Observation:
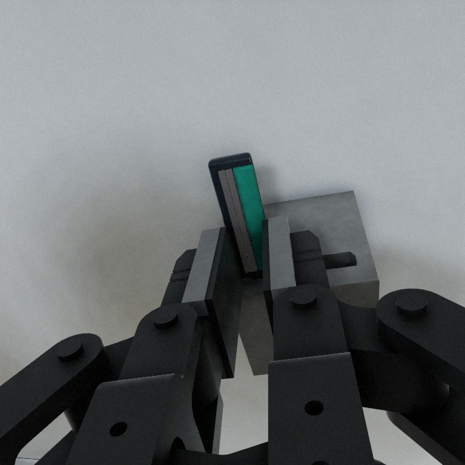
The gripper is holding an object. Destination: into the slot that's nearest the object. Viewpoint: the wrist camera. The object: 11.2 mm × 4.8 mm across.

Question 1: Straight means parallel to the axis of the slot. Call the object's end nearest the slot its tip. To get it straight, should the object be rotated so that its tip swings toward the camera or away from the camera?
Away from the camera
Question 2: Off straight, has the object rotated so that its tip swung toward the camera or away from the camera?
Toward the camera
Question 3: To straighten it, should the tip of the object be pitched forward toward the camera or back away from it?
The tip should be pitched back away from the camera.
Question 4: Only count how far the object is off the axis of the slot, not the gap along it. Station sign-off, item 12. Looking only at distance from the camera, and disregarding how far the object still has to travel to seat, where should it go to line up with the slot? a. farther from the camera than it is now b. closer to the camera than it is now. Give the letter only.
a
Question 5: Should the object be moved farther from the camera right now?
Yes
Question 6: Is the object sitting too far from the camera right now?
No
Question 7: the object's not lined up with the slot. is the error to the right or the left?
to the left
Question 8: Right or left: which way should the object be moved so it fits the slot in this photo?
right
